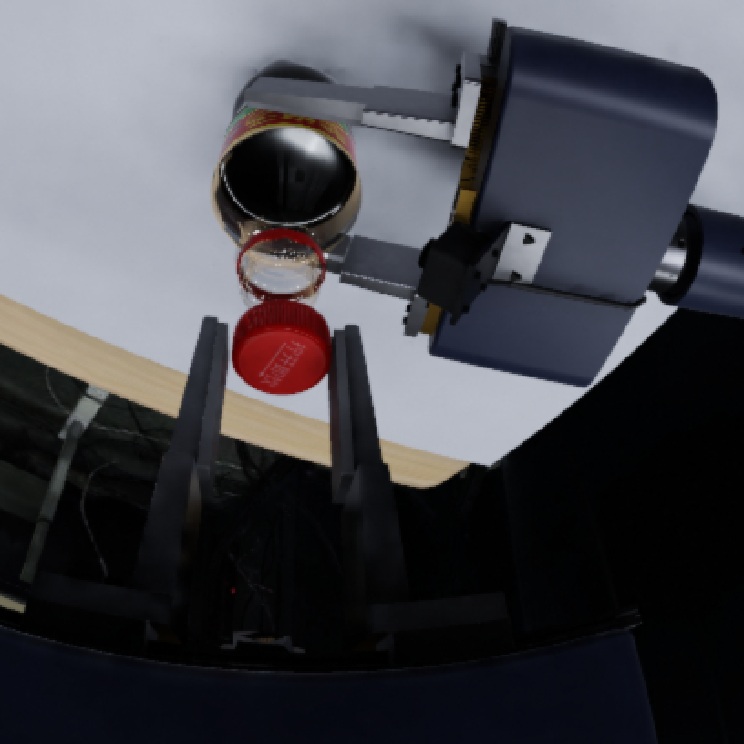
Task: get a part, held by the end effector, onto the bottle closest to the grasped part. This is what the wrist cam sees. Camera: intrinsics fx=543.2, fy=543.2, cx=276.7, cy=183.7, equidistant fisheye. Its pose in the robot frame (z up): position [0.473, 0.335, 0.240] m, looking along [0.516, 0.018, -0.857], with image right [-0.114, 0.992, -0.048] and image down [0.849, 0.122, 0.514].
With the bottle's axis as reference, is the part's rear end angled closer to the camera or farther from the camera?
Closer

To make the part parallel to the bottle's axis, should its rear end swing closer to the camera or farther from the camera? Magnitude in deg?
Farther, 6°

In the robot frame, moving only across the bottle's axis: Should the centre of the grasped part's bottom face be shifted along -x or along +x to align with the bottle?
-x

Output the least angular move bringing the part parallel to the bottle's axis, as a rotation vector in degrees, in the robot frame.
[0, 6, 0]

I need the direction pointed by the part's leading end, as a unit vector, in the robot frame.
[0.11, 0.00, -0.99]

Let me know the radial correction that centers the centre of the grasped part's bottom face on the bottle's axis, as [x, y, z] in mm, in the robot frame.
[-5.5, -2.2, 0.0]

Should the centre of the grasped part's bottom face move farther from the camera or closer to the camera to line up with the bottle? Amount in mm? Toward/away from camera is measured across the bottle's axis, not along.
Closer, 6 mm

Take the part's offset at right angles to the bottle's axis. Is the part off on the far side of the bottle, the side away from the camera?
Yes

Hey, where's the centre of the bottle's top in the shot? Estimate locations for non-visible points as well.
[279, 294]

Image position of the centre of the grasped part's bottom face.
[282, 336]

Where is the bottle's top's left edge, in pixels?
[240, 292]

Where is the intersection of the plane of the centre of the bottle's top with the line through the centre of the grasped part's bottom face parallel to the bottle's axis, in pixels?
[284, 307]
